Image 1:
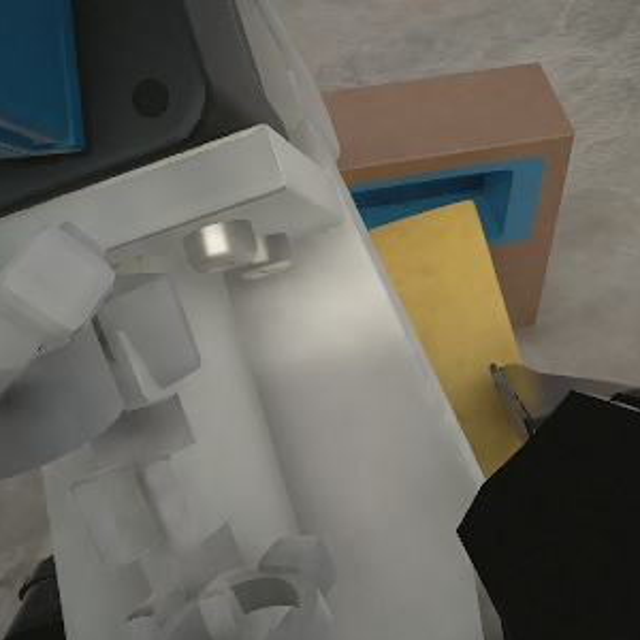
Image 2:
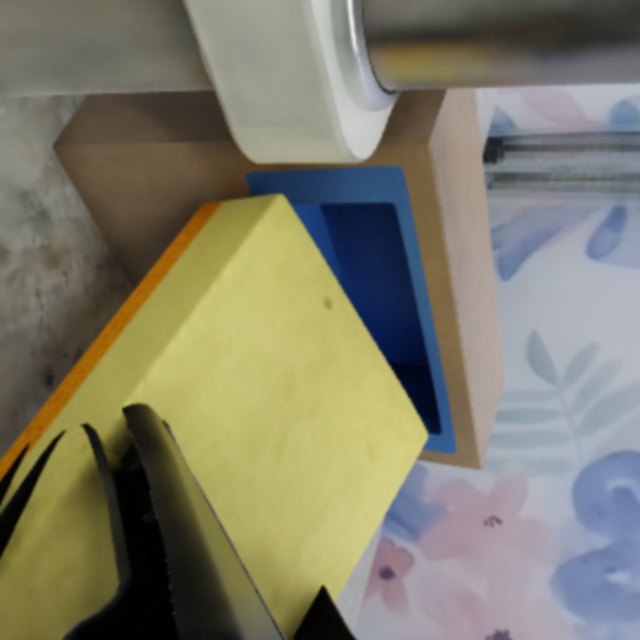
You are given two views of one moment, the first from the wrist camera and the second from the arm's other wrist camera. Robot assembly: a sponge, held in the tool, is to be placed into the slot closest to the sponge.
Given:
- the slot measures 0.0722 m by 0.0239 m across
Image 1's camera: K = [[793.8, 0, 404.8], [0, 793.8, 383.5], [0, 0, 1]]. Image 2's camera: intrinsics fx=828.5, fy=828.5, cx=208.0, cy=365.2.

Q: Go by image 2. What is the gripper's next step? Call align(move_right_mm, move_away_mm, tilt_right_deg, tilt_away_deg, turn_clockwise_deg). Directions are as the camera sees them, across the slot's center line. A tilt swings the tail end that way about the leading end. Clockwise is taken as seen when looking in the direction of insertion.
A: align(8.0, 5.1, 11, -7, 14)
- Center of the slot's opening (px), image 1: (370, 226)
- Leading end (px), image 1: (344, 259)
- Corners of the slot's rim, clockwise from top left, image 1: (217, 213), (514, 167), (504, 237), (236, 281)
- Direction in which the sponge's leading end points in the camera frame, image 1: [-0.24, -0.91, 0.34]
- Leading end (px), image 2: (327, 322)
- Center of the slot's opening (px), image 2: (365, 332)
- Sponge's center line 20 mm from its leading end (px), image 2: (276, 400)
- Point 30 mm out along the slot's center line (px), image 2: (323, 454)
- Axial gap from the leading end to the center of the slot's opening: 4.6 mm
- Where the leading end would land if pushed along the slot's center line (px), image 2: (333, 305)
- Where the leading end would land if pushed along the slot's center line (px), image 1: (340, 246)
